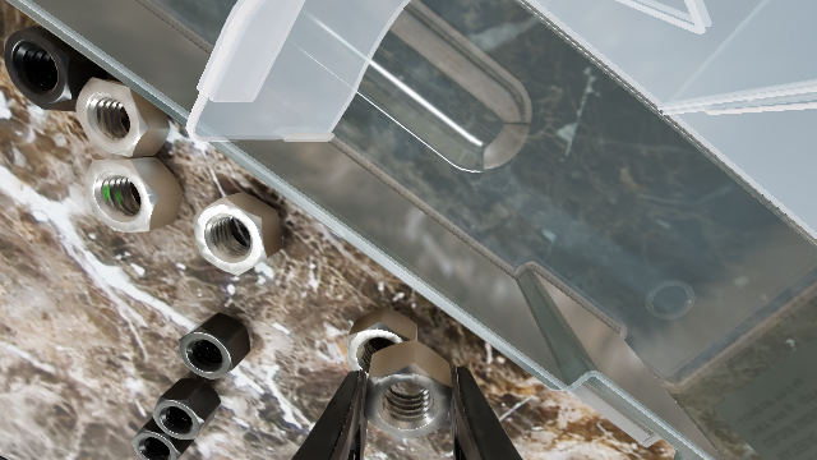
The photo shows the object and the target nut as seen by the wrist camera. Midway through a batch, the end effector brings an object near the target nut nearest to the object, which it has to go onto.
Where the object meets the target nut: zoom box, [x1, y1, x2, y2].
[300, 210, 550, 460]
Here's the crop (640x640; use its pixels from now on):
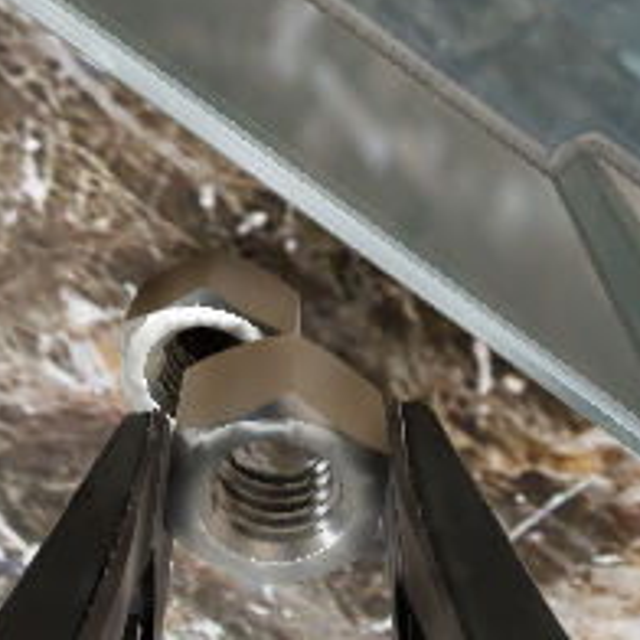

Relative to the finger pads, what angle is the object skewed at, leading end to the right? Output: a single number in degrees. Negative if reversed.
0

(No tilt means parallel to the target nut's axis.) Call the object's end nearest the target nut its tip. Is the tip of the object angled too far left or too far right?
Too far left

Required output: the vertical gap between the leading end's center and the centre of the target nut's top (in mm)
8.1 mm

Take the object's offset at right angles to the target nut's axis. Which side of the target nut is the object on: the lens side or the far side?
the lens side

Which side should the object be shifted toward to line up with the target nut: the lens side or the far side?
the far side

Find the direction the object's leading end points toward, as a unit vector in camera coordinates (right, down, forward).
[0.02, -0.30, 0.95]

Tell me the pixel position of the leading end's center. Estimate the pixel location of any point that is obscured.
(276, 418)

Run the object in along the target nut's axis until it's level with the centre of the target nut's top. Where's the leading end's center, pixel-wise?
(283, 375)

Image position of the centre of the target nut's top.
(205, 379)

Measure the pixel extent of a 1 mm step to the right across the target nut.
7.4
